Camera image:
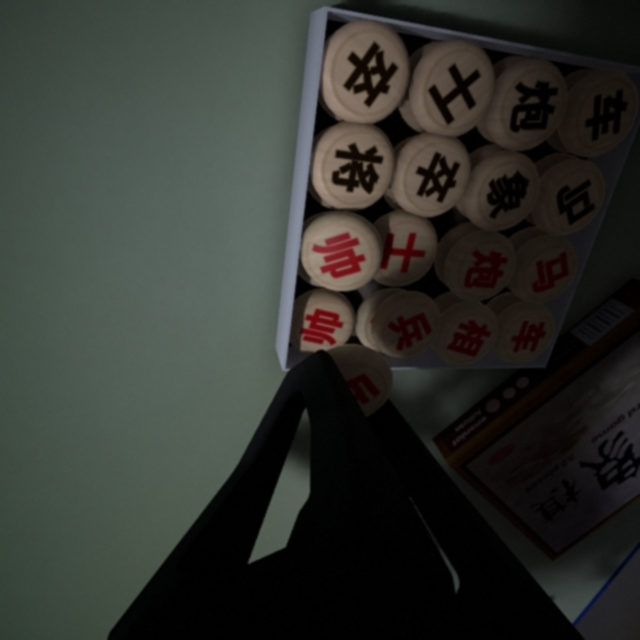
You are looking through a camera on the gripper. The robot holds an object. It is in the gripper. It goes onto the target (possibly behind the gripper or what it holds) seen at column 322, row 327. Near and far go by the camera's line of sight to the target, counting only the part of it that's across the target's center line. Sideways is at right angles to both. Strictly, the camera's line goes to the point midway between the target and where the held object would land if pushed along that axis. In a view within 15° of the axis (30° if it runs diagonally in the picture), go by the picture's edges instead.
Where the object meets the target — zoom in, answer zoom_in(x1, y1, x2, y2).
zoom_in(210, 220, 440, 450)
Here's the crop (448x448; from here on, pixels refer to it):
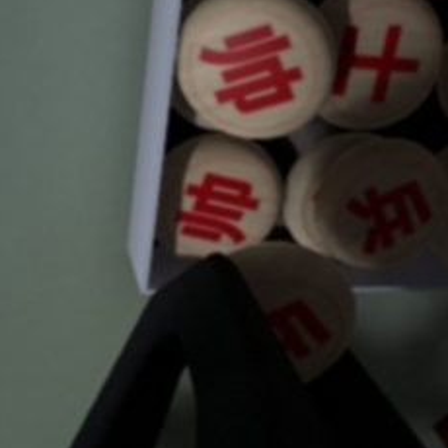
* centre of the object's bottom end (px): (264, 301)
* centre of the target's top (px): (219, 208)
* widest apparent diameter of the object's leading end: 162 px
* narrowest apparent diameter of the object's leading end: 121 px
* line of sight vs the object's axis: 42 deg
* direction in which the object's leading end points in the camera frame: [-0.11, -0.56, 0.82]
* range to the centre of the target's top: 17.9 cm
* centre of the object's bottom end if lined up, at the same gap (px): (271, 312)
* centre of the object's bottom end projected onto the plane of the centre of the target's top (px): (212, 199)
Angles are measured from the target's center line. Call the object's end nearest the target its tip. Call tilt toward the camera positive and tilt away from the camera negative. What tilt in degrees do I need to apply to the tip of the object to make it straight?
-4°
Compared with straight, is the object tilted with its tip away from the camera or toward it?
It's tilted with its tip toward the camera.
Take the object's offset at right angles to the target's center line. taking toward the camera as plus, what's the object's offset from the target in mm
+2.5 mm
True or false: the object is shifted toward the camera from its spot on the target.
True
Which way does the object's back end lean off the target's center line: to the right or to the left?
left
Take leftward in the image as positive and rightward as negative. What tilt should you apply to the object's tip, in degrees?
9°
